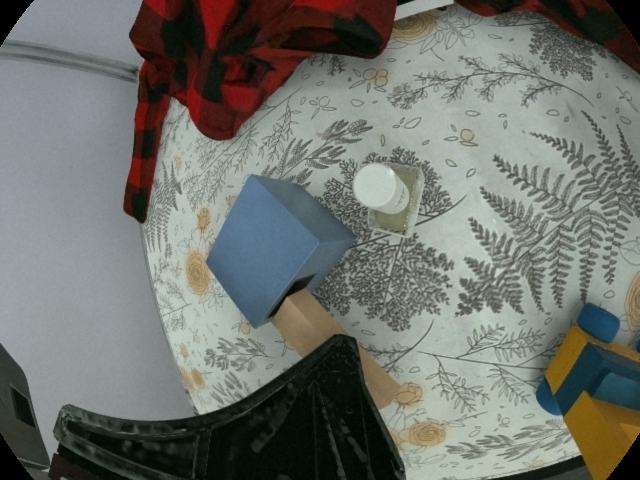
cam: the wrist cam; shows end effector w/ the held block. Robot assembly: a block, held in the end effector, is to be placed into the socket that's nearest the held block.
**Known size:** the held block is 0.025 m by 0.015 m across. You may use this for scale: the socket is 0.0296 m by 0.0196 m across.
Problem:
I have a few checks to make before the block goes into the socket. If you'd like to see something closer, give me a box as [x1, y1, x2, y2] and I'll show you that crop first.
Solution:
[190, 280, 380, 470]
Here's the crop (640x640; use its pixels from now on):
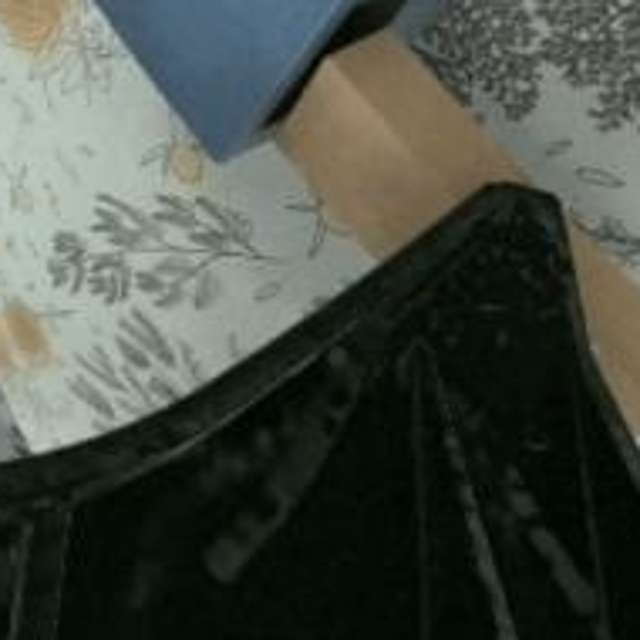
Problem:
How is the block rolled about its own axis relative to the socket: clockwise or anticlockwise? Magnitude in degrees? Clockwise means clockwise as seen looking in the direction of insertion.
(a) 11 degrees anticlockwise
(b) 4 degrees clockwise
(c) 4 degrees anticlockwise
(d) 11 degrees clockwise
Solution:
a
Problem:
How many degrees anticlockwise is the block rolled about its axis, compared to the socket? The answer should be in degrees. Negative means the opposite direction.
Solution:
11
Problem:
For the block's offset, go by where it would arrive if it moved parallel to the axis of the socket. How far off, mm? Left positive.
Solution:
5 mm
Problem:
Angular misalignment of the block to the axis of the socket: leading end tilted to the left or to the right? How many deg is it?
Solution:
right, 1 degree
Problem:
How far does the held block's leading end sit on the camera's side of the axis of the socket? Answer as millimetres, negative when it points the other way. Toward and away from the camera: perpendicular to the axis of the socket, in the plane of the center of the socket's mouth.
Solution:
-1
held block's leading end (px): (328, 85)
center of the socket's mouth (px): (341, 55)
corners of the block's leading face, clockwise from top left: (325, 55), (388, 24), (331, 109), (271, 142)
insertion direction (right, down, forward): [-0.68, -0.66, 0.33]
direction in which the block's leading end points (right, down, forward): [-0.67, -0.66, 0.35]
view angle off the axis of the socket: 75 degrees
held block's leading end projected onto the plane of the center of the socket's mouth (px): (320, 76)
